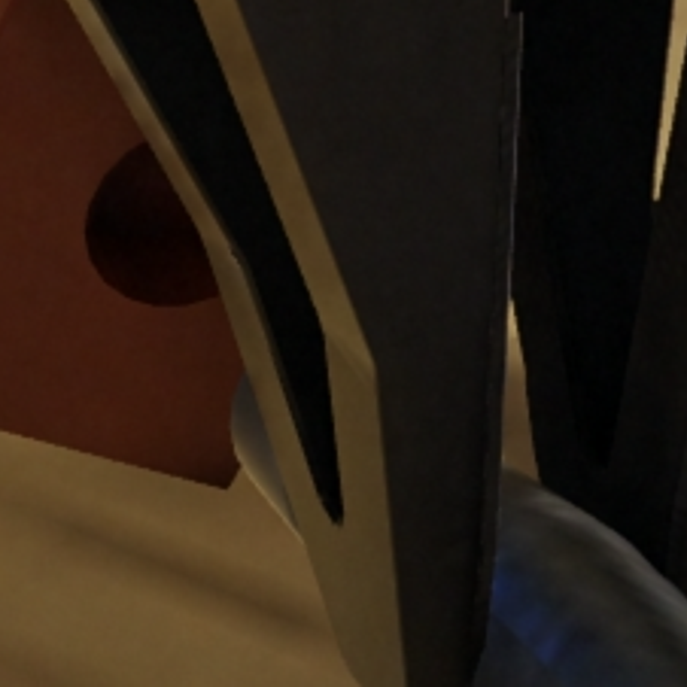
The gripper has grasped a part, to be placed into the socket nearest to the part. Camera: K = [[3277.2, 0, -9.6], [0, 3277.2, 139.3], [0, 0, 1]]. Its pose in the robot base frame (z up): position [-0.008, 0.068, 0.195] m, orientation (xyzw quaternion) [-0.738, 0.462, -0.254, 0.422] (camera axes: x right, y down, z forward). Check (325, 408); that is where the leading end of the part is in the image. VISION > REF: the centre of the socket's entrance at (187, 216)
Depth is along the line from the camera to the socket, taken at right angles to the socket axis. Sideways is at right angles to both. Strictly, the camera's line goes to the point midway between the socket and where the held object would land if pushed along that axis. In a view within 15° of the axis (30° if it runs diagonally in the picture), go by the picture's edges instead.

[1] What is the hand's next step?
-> Tilt the part's back end 8° left and 9° farther from the camera, pivoting on its leading end. Move the part 2.2 mm left and 2.7 mm farther from the camera. Then guide it straight in.
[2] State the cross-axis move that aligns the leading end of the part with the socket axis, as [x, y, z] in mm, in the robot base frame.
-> [-0.5, 0.6, -3.4]
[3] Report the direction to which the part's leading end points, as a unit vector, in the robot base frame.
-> [0.71, 0.68, -0.20]
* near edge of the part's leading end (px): (279, 331)
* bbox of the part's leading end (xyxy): [229, 312, 421, 503]
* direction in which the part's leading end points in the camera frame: [-0.29, -0.30, 0.91]
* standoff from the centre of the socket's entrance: 36.4 mm
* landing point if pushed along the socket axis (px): (196, 184)
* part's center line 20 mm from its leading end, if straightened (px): (410, 554)
